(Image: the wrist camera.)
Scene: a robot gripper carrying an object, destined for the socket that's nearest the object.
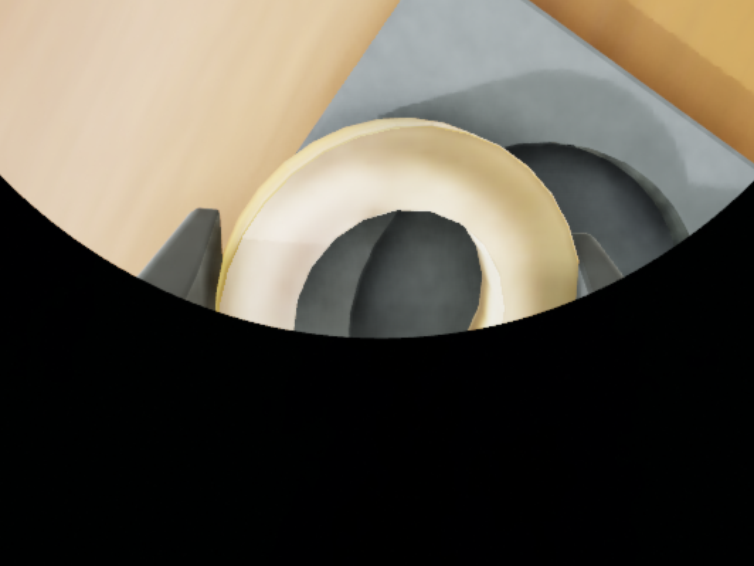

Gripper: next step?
Move the object 20.0 mm to the right and 5.7 mm toward the bottom of the picture. Then slide it straight in.
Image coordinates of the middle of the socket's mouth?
[525, 321]
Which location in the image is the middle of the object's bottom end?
[383, 290]
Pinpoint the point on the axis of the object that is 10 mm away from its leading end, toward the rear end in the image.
[384, 305]
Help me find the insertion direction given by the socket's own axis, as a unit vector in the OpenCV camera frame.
[-0.03, -0.12, 0.99]
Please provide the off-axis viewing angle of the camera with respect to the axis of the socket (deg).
13°
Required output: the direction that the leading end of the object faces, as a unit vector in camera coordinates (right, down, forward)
[-0.03, -0.15, 0.99]
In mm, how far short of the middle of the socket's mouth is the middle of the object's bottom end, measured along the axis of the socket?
Unclear when looking along the axis: about 0 to 13 mm. A side view would settle it.
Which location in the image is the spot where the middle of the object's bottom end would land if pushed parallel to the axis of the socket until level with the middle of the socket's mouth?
[382, 281]
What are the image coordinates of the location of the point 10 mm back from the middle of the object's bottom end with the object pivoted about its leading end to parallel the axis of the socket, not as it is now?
[385, 302]
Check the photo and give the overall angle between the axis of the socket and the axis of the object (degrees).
2°
